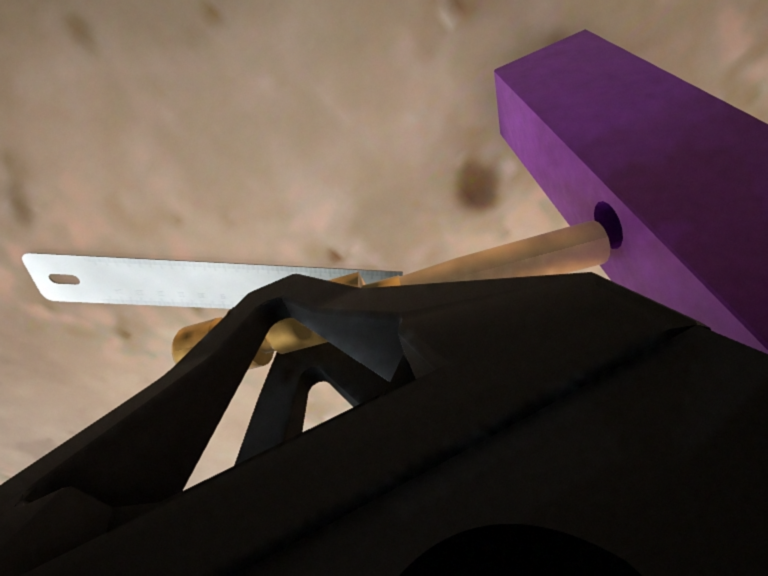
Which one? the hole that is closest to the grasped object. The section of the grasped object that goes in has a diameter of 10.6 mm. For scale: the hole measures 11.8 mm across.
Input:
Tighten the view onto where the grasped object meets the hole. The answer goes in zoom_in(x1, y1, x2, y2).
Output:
zoom_in(400, 150, 670, 420)
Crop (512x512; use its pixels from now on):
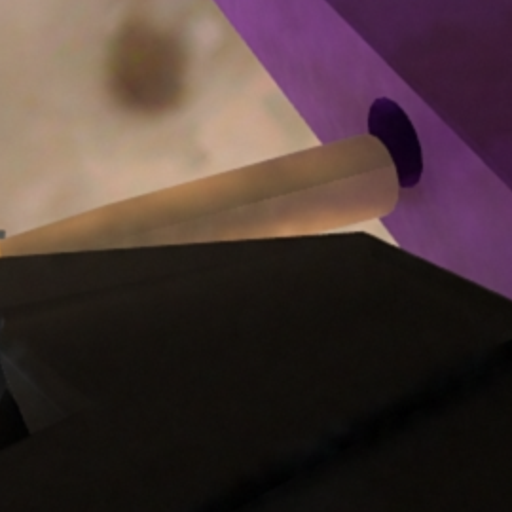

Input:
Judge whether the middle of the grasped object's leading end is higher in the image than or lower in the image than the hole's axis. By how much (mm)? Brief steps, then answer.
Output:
Leading end at (372, 174), hole at (393, 143)
Gap along the axis ≈ 3.4 mm
Pushed straight in, it lands at (400, 165)
Its miss has a component of 23.4 px toward the bottom of the picture
Scale that way ≈ 8.03 px/mm
Offset = 23.4 / 8.03 = 2.9 mm
Answer: Lower, 2.9 mm

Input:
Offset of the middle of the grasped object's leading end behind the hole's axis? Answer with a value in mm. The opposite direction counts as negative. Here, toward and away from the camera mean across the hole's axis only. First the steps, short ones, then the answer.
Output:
Leading end at (372, 174), hole at (393, 143)
Gap along the axis ≈ 3.4 mm
Pushed straight in, it lands at (400, 165)
Its miss has a component of 1.1 px away from the viewer
Scale that way ≈ 3.88 px/mm
Offset = 1.1 / 3.88 = 0.3 mm
Answer: 0.3

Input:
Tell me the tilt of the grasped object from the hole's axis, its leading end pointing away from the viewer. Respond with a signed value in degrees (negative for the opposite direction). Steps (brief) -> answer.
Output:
If it were straight, the grasped object would be seen about 68° from end-on
It's seen about 63° from end-on
Its tail end leans 68 - 63 = 5° toward the viewer, so its leading end points away from the viewer
Answer: 5

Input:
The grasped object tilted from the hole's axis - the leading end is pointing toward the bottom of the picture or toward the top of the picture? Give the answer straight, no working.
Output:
Down

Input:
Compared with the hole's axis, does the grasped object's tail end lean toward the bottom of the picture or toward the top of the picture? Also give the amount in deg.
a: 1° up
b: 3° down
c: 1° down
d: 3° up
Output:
d
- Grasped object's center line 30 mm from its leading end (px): (137, 238)
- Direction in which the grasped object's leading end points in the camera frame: [0.96, -0.26, -0.10]
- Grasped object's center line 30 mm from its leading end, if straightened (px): (139, 251)
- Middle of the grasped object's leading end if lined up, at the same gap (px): (365, 152)
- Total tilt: 6°
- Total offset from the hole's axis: 2.9 mm
